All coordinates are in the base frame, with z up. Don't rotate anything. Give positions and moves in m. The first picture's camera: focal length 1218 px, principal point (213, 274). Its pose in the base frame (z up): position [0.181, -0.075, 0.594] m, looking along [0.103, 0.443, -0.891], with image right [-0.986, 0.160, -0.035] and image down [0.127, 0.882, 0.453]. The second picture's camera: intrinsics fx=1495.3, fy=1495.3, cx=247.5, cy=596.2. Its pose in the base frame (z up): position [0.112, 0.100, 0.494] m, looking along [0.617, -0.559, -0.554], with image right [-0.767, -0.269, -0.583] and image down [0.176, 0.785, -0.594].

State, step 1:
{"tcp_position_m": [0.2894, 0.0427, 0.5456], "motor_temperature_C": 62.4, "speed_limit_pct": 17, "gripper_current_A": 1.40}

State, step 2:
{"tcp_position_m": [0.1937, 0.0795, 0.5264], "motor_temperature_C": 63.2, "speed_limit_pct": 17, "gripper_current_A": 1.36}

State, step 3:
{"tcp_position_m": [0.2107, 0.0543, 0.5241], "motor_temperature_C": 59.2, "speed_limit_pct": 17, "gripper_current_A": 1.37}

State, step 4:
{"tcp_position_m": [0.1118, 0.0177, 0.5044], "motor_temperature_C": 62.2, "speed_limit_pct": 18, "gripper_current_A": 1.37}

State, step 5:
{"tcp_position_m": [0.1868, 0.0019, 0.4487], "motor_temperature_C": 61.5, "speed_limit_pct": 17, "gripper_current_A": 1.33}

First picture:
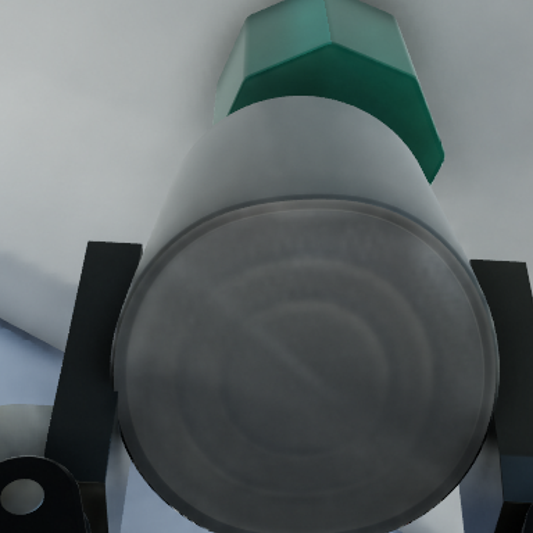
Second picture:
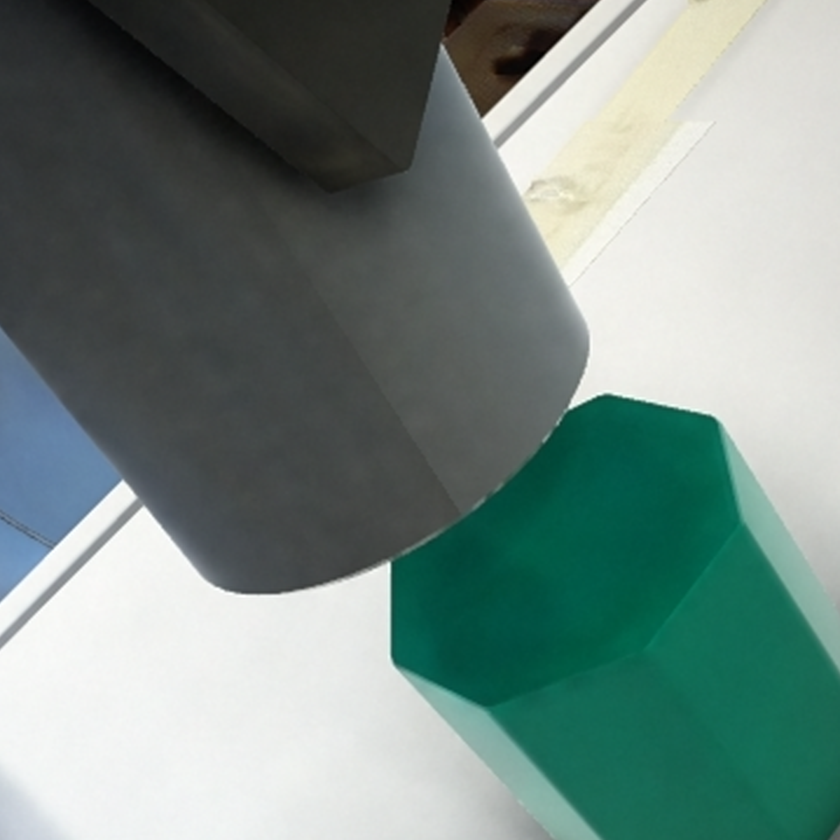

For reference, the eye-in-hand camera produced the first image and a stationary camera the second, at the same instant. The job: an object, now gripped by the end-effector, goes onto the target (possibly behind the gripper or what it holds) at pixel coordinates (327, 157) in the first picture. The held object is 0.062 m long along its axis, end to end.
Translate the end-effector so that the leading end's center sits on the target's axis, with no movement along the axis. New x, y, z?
[0.1809, -0.0012, 0.4487]

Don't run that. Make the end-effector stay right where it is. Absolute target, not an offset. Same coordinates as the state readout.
[0.1868, 0.0019, 0.4487]
